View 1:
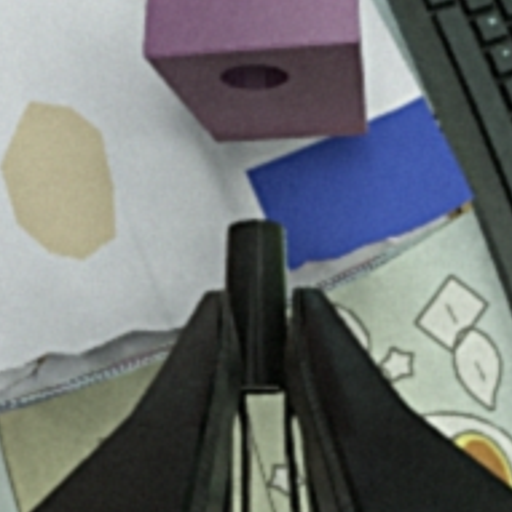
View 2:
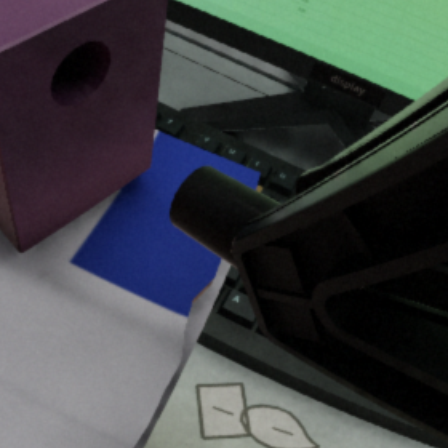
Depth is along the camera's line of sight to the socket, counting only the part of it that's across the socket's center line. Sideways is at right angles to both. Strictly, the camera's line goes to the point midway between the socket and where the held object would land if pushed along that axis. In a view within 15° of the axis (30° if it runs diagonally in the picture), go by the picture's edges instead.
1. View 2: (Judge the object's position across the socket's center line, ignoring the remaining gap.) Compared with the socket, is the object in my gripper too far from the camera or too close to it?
It's too far from the camera.
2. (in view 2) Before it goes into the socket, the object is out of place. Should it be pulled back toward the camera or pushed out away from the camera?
Pulled back
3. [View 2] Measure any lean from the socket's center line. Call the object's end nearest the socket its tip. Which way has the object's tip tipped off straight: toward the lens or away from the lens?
Away from the lens, by 9°.
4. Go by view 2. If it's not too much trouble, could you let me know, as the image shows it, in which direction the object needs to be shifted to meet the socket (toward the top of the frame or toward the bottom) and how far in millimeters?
Toward the top of the frame, 3 mm
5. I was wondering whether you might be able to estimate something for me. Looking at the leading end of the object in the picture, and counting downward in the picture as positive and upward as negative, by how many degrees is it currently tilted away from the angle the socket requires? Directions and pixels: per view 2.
+8°
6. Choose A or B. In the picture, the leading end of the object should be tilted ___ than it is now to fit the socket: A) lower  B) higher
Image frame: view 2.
B
